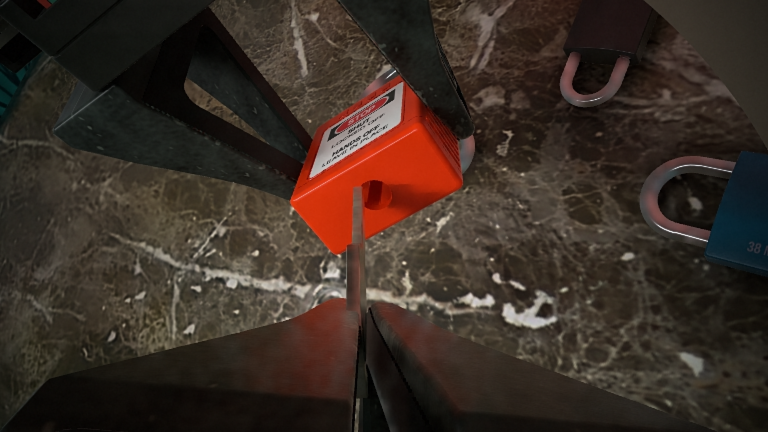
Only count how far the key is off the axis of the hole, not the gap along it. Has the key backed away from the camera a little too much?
No
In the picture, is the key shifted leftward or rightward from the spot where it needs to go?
It's shifted leftward.
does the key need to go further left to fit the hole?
no
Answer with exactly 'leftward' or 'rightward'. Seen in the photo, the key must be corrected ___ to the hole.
rightward
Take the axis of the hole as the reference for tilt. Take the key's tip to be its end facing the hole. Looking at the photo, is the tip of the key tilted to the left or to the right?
To the left.
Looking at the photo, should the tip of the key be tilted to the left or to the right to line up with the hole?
To the right.
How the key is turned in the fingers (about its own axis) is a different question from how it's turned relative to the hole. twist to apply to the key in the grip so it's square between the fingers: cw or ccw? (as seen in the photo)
cw
